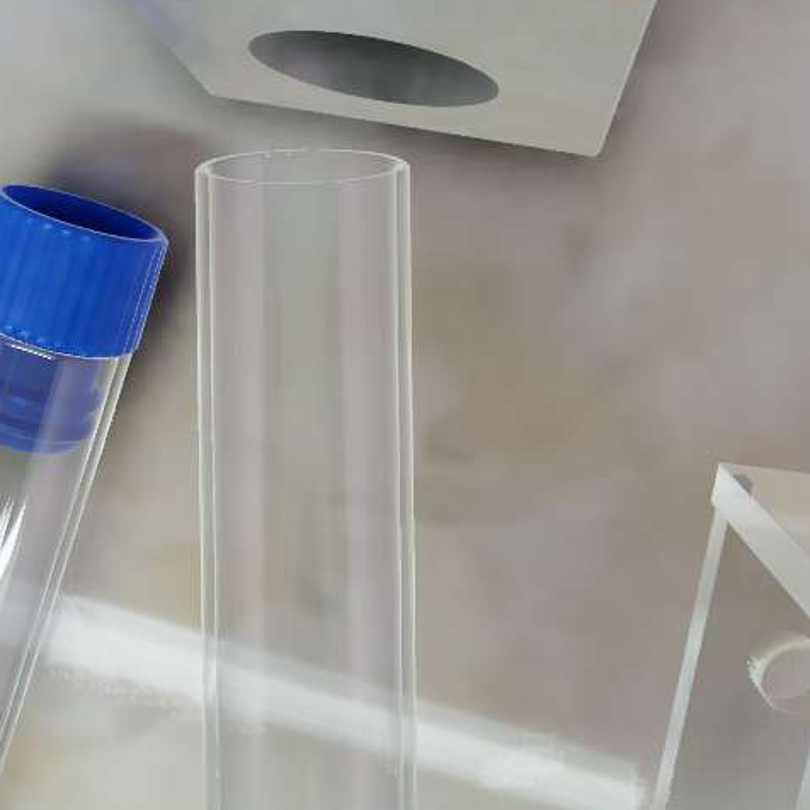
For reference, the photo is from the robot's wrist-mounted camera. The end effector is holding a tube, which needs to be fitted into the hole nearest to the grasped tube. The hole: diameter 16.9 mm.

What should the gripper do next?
Tilt the tube's tail end 12° to the left, pivoting on its leading end. Shift the tube 3 mm to the right and 6 mm toward the viewer. Then slide it straight in.

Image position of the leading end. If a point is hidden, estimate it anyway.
(301, 167)

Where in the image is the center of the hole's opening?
(372, 71)

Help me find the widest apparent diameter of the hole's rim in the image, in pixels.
254 px

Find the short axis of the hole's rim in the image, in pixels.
61 px

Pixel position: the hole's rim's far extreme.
(364, 98)

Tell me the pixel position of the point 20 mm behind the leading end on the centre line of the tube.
(305, 449)

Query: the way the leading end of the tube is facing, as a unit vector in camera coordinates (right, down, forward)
[-0.01, -1.00, 0.03]

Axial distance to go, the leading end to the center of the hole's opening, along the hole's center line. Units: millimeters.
6 mm

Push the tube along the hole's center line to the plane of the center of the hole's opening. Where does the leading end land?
(319, 81)

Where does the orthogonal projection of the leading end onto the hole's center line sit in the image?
(353, 163)

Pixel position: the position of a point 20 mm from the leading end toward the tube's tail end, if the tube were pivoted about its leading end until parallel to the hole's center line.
(245, 443)
